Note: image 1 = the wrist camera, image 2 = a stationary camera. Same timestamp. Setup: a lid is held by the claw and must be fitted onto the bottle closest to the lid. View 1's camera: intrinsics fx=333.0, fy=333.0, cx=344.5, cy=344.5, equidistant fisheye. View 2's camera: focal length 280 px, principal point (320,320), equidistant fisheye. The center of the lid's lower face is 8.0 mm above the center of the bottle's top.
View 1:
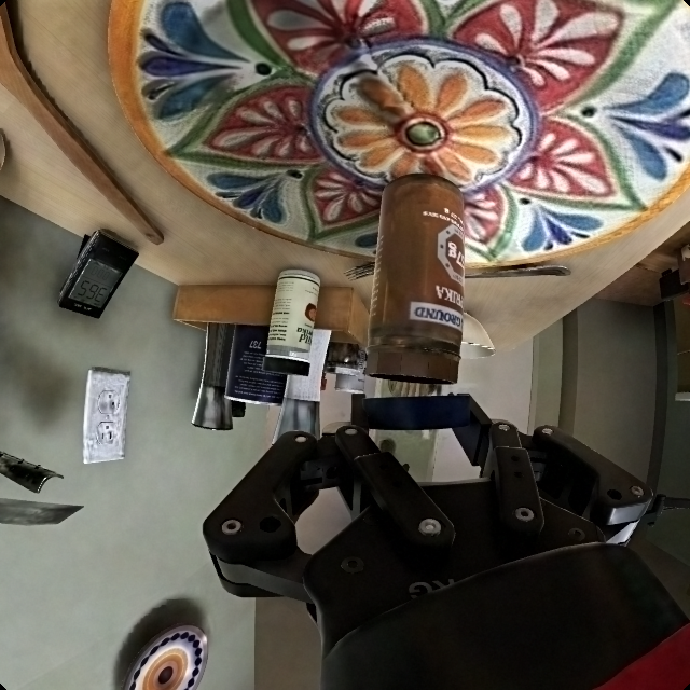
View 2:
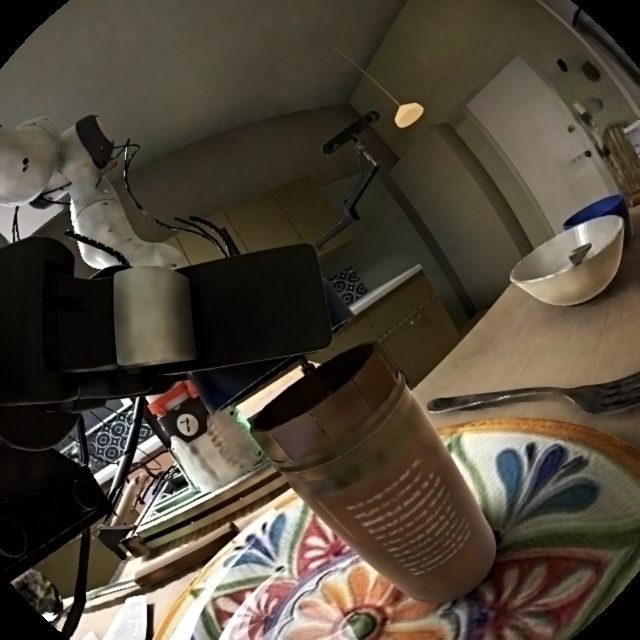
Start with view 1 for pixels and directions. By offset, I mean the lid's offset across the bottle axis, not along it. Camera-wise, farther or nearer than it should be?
Nearer
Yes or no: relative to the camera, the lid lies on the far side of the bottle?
No
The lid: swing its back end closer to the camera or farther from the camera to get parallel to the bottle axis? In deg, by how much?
1 degree farther
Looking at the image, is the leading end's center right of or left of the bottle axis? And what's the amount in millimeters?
3 mm right
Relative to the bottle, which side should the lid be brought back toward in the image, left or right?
Left
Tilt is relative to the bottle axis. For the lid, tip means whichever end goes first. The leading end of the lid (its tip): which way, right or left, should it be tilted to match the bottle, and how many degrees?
Right, 7°
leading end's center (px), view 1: (416,397)
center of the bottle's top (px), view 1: (410,380)
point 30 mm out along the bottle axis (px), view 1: (403,442)
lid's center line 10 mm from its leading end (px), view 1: (416,418)
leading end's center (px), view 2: (284,367)
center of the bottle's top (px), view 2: (311,383)
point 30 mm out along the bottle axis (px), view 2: (254,295)
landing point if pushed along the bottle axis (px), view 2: (299,389)
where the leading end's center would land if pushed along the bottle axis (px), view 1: (418,380)
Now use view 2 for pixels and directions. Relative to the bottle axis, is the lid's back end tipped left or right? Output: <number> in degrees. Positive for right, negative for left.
-2
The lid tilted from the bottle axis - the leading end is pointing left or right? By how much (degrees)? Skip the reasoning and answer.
2 degrees right
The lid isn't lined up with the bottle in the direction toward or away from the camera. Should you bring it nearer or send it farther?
Nearer
